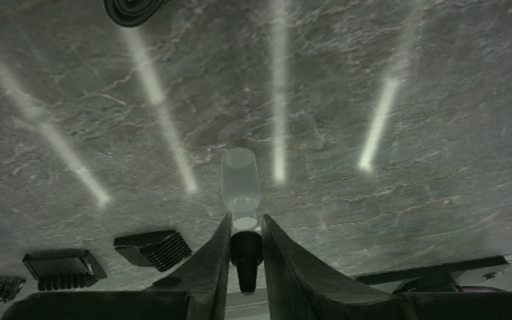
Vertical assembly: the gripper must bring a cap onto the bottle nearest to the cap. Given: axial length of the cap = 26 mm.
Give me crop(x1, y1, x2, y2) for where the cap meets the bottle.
crop(180, 210, 290, 320)
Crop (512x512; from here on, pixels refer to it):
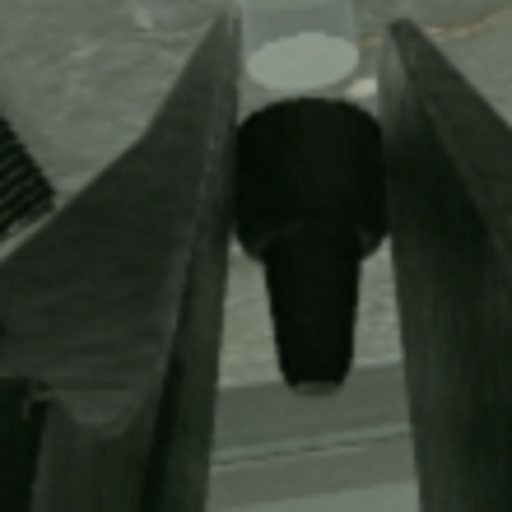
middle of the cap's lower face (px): (308, 132)
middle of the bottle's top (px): (302, 63)
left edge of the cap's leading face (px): (235, 136)
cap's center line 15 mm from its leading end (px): (313, 275)
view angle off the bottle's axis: 61°
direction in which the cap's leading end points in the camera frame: [-0.05, -0.74, 0.68]
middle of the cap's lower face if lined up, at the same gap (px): (307, 110)
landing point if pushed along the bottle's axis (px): (303, 85)
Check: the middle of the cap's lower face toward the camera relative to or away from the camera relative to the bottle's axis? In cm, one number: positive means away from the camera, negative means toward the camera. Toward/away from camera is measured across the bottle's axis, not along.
0.47
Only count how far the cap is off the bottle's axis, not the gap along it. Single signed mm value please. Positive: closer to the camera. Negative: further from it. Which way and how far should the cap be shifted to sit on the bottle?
4.7
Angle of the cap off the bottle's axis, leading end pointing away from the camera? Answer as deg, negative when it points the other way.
1
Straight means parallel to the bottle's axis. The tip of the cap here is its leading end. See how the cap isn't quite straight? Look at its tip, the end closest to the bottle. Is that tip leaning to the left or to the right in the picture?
Right
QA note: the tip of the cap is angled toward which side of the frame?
Right
